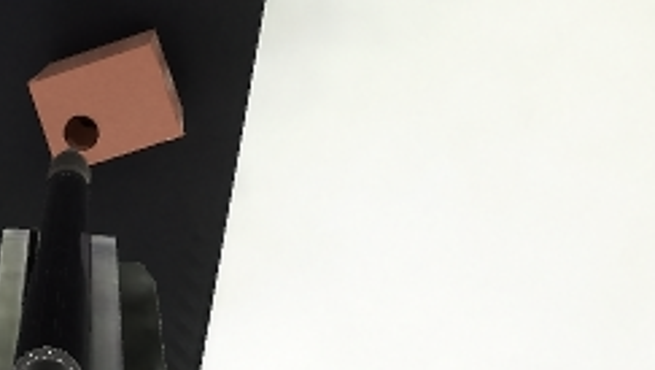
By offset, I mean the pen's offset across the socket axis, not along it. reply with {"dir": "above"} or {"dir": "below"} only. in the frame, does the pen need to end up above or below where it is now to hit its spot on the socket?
{"dir": "below"}
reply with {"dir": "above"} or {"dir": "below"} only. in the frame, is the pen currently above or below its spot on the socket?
{"dir": "above"}
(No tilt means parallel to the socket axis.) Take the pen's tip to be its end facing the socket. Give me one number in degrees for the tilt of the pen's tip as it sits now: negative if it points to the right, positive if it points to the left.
+5.2°
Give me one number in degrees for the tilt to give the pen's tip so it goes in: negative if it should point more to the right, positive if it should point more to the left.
-5.2°
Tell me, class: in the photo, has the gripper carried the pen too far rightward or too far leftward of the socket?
It has carried it too far rightward.
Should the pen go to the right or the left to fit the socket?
It should go to the left.
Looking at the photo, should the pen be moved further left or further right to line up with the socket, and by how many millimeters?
Further left, 2 mm
